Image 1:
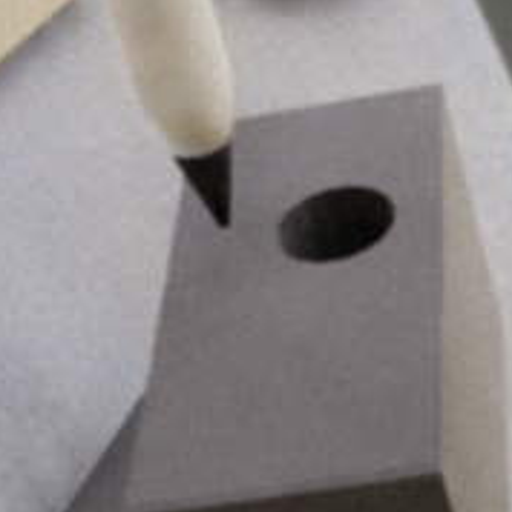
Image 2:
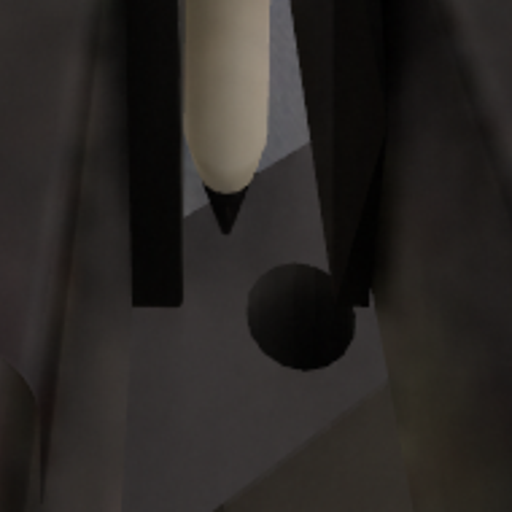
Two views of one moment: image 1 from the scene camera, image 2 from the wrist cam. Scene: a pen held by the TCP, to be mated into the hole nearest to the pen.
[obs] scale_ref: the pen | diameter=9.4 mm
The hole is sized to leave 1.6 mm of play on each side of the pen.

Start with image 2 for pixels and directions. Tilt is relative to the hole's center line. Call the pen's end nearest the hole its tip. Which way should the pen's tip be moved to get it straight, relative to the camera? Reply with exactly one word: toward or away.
toward
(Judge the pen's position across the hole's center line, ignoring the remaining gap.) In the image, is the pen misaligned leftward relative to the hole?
Yes
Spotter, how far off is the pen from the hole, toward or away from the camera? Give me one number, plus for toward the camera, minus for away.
-6.2 mm
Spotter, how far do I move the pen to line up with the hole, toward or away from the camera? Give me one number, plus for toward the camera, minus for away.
+6.2 mm
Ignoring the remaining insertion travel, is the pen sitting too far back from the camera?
Yes.
